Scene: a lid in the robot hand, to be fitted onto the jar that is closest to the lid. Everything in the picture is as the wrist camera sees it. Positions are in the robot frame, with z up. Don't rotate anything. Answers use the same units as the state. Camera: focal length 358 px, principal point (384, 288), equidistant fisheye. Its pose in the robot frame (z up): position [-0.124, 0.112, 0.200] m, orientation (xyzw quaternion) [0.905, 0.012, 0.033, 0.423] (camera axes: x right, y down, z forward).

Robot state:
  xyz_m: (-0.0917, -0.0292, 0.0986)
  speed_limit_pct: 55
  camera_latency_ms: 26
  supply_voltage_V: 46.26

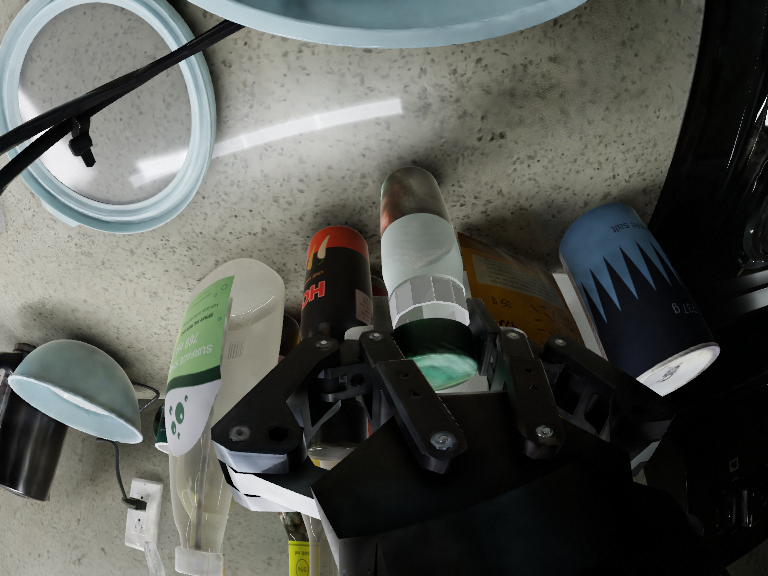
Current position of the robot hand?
(-0.0917, -0.0292, 0.0986)
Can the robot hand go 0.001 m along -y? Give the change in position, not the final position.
(0.0000, -0.0010, 0.0000)
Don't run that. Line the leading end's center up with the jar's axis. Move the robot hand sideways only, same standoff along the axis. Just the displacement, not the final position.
(0.0006, 0.0067, 0.0000)
